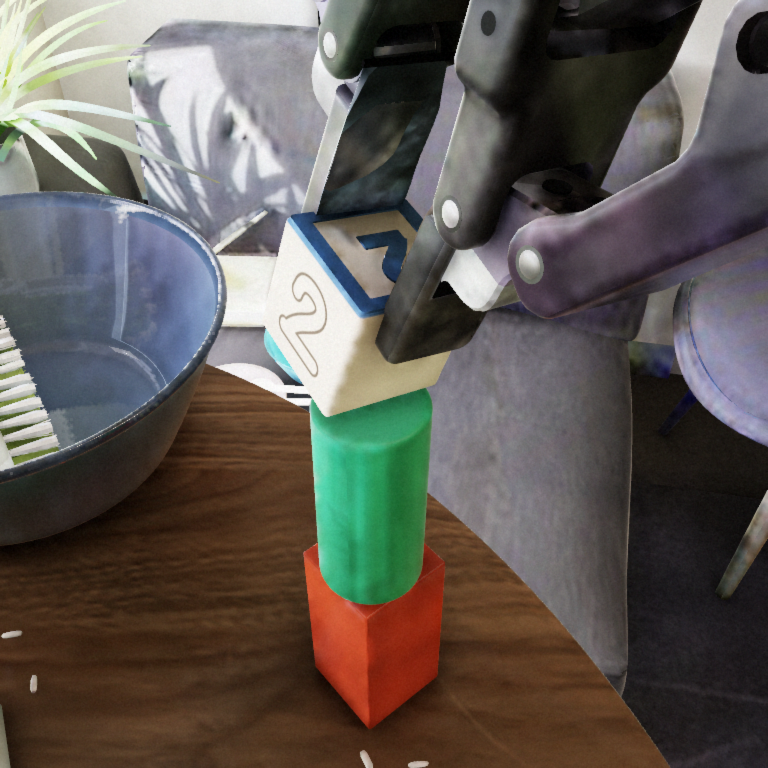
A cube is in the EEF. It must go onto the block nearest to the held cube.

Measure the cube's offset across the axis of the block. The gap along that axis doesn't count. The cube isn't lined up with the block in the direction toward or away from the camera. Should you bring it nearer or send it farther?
Nearer
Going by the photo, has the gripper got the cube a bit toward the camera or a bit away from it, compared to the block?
A bit away from the camera, 6.9 mm.
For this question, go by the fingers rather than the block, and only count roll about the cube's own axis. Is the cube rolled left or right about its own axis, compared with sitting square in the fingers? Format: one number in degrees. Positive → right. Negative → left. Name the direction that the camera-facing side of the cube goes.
1
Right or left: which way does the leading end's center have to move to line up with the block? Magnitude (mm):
Right, 4.8 mm
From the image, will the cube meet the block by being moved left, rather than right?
No
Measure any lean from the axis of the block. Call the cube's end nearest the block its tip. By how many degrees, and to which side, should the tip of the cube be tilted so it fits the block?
16° to the right
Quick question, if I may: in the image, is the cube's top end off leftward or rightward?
It is off 16° rightward.
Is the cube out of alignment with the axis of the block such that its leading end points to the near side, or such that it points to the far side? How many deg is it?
Far side, 6°
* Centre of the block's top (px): (371, 401)
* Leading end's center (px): (348, 354)
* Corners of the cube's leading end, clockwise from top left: (259, 321), (369, 297), (436, 386), (324, 419)
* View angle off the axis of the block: 47°
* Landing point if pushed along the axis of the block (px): (349, 382)
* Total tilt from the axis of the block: 17°
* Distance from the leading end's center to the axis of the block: 8.5 mm
